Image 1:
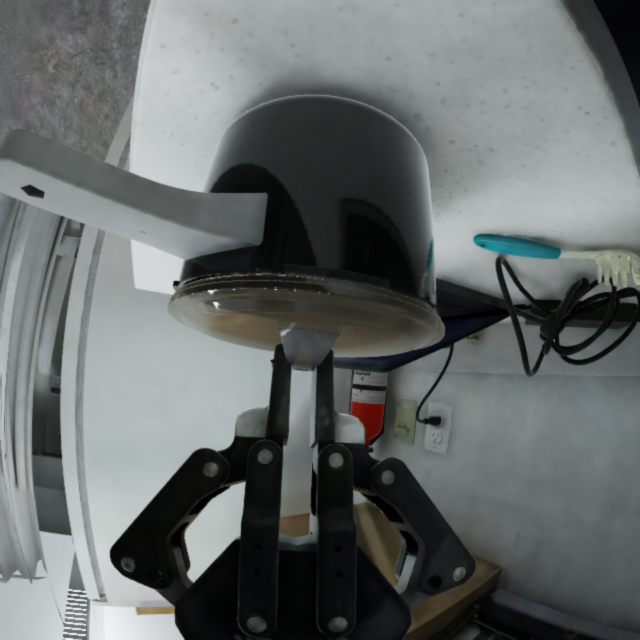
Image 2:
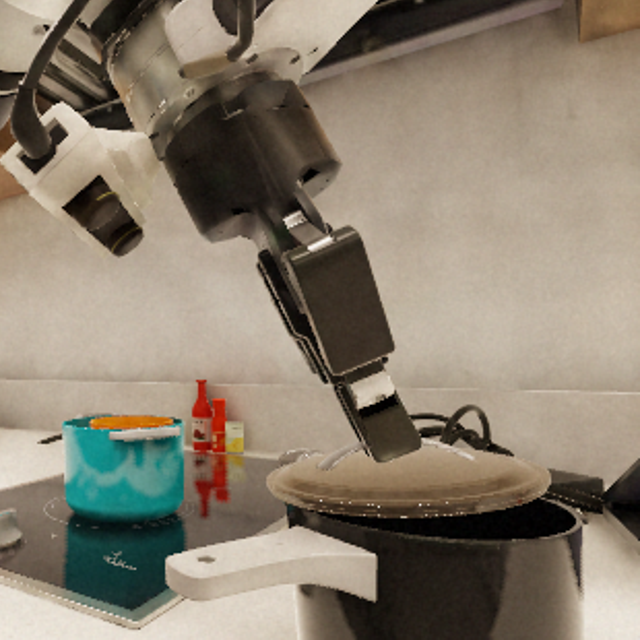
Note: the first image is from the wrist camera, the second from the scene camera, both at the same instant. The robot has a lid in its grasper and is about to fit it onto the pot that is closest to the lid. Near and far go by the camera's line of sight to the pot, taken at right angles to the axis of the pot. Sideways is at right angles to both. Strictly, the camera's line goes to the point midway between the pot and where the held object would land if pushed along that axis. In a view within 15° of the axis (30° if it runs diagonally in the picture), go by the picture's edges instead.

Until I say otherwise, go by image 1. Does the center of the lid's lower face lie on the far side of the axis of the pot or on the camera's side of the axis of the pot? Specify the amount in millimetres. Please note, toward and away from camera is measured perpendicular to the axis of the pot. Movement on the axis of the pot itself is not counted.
8.6 mm to the camera's side
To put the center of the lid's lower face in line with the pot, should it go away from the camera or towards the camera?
away
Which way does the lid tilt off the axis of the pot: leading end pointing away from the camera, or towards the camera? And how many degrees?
6° away
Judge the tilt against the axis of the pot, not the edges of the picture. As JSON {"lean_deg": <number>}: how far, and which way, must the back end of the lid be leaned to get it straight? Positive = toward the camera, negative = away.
{"lean_deg": -6}
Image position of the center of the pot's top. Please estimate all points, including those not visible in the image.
[306, 308]
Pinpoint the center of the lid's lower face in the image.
[305, 322]
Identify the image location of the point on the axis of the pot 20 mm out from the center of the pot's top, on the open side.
[301, 352]
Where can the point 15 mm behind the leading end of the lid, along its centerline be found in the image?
[302, 357]
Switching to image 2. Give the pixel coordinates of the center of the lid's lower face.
[396, 483]
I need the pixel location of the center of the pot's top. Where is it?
[418, 500]
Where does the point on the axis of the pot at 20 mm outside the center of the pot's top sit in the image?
[415, 454]
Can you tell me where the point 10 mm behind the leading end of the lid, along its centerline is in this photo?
[392, 460]
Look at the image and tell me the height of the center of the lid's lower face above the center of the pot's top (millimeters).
7.2
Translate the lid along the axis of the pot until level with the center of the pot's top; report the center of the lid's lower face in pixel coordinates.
[397, 499]
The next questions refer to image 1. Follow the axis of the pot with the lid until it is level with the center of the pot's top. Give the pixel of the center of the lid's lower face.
[307, 305]
